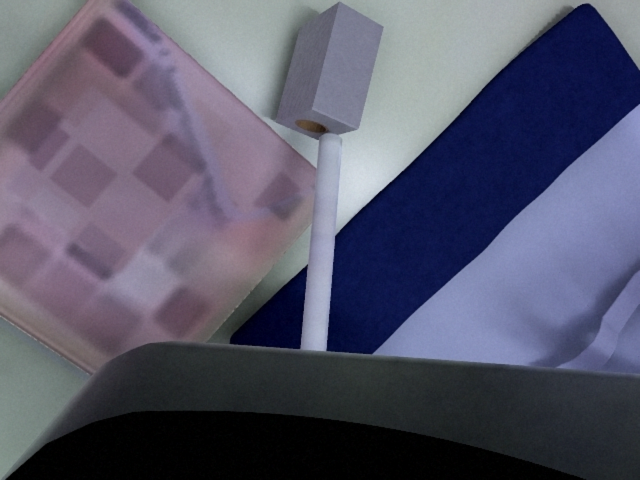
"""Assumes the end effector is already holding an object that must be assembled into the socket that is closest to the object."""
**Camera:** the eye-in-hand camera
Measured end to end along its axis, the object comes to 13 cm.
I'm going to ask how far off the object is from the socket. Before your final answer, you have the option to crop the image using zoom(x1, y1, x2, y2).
zoom(260, 100, 400, 240)
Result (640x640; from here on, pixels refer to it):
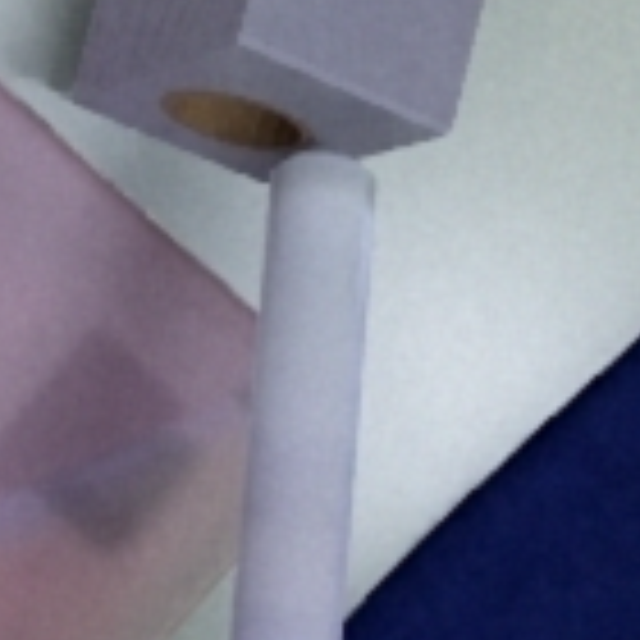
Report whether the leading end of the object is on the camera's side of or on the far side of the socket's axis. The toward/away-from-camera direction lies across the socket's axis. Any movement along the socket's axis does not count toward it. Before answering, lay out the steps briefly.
Leading end at (325, 165), socket at (237, 121)
Gap along the axis ≈ 2.8 mm
Pushed straight in, it lands at (334, 126)
Its miss has a component of 19.7 px towards the camera
Scale that way ≈ 4.4 px/mm
Offset = 19.7 / 4.4 = 4.5 mm
Final answer: Camera's side
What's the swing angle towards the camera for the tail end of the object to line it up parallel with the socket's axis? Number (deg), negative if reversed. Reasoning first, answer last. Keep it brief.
If it were straight, the object would be seen about 73° from end-on
It's seen about 65° from end-on
Its tail end leans 73 - 65 = 8° towards the camera, so its leading end points away from the camera
Final answer: -8
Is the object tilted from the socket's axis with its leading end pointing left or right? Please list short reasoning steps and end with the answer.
Leading end at (325, 165)
30 mm back along its center line: (290, 585)
If it were straight, that would be at (219, 586)
The difference has a component of 65.5 px right
At about 15.05 px/mm, that's 65.5 / 15.05 = 4.4 mm
Its tail end leans asin(4.4 / 30) = 8° that way, so its leading end points left
Final answer: Left
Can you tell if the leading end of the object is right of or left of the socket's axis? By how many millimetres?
6.6 mm right
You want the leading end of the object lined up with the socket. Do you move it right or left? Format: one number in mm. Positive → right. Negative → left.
-6.6
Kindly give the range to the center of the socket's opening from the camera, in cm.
18.2 cm
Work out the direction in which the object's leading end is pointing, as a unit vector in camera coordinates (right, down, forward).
[0.08, -0.96, 0.25]
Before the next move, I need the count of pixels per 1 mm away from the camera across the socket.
4.3
